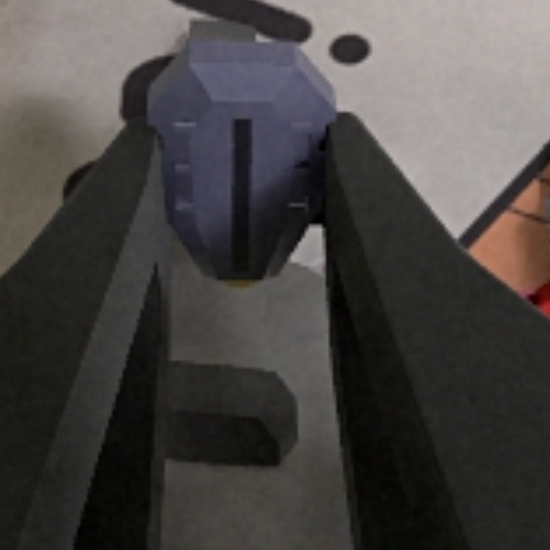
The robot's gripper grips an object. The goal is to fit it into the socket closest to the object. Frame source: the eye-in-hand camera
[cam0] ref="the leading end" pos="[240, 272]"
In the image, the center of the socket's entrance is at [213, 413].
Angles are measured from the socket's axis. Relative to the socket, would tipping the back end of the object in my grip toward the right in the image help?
Yes
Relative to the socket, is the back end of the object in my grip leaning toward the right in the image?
No
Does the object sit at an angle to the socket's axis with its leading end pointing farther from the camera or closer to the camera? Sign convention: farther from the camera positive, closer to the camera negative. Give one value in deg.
-8
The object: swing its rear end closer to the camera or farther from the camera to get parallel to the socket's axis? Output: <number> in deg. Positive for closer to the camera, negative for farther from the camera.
8
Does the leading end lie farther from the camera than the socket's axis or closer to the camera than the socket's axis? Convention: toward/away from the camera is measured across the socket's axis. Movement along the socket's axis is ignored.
Closer
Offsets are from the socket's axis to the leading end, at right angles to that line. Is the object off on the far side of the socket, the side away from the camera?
No
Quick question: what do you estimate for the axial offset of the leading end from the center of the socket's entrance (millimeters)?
34.6 mm
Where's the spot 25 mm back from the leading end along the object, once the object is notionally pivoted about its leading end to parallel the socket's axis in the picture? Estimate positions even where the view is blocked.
[280, 114]
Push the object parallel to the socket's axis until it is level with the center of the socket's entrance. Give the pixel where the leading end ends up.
[200, 423]
